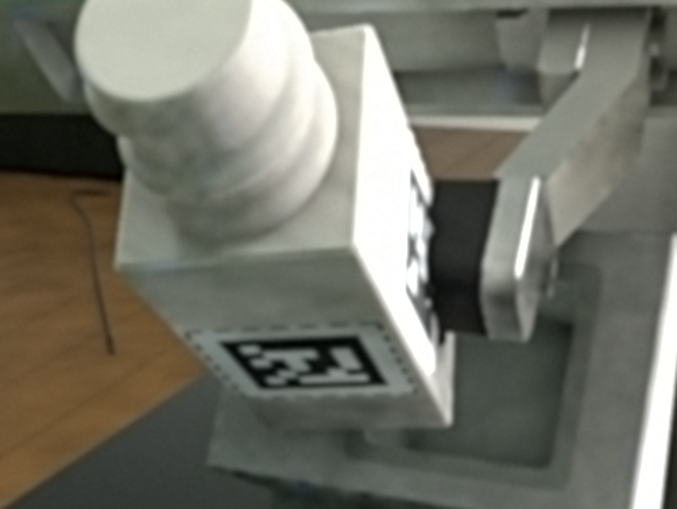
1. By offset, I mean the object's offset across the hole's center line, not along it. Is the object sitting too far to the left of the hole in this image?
Yes
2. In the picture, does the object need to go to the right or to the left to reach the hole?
It needs to go to the right.
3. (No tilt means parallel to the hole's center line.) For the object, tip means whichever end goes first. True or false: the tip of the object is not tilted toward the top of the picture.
True
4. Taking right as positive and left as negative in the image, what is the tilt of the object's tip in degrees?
-2.7°
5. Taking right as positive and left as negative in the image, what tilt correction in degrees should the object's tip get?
2.7°
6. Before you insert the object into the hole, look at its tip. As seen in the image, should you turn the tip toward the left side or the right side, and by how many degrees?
The right side, 2.7 degrees
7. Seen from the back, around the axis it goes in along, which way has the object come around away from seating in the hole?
Counterclockwise
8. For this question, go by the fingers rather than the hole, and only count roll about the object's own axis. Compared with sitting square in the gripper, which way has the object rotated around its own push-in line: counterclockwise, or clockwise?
It has rotated counterclockwise, by 8.4 degrees.
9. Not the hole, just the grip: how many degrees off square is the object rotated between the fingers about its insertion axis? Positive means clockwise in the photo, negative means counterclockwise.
-8.4°
